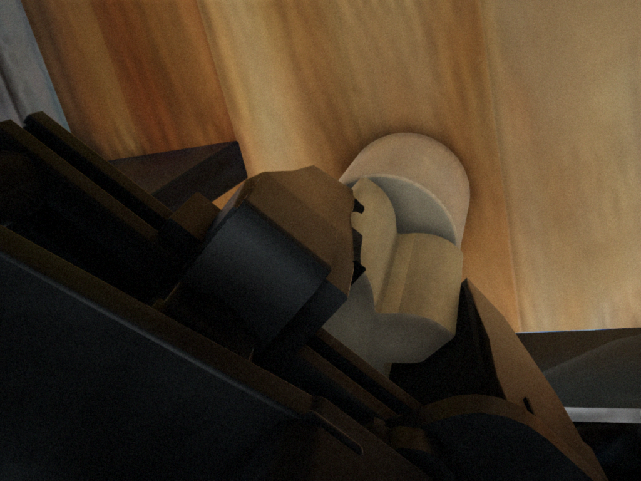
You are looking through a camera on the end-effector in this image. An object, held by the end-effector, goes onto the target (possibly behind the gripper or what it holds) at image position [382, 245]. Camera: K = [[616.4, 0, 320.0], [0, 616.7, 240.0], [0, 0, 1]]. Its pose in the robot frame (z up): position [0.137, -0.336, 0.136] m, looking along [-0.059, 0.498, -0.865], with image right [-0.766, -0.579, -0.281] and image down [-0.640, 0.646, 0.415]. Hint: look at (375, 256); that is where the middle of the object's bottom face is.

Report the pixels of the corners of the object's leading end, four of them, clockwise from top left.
(363, 173), (467, 253), (385, 328), (290, 258)

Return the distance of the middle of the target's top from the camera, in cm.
11.9 cm

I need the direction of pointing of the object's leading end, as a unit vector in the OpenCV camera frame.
[0.23, -0.49, 0.84]

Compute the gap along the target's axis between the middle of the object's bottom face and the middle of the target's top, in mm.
2

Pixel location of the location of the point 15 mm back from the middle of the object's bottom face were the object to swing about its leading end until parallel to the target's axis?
(357, 294)

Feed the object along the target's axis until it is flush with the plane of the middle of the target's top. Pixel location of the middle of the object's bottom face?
(377, 252)

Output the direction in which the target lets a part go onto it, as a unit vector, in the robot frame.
[0.00, 0.00, -1.00]

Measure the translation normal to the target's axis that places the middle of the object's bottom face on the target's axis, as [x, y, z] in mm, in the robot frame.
[0.2, -1.9, 0.0]

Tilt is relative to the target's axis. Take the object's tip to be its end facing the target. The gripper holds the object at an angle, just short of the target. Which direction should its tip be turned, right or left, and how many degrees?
Right, 4 degrees

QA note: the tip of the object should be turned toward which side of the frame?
Right

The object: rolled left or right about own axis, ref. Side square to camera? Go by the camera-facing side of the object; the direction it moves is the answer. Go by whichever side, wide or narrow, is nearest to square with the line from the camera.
Right

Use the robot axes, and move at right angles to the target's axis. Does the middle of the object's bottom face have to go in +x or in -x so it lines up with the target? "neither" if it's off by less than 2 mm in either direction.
neither

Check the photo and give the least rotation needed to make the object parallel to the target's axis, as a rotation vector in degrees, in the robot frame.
[2, 5, 0]

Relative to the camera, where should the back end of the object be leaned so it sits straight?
Toward the camera

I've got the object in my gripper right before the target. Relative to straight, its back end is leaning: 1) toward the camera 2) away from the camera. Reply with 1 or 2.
2

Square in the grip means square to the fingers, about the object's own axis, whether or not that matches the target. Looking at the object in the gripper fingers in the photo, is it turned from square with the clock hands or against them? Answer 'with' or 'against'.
against

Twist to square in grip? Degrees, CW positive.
+2°

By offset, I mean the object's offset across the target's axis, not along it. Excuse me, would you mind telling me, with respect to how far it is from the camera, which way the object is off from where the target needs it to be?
Too far from the camera

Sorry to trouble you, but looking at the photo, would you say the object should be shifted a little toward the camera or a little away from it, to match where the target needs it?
toward

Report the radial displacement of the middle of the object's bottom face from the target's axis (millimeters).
2
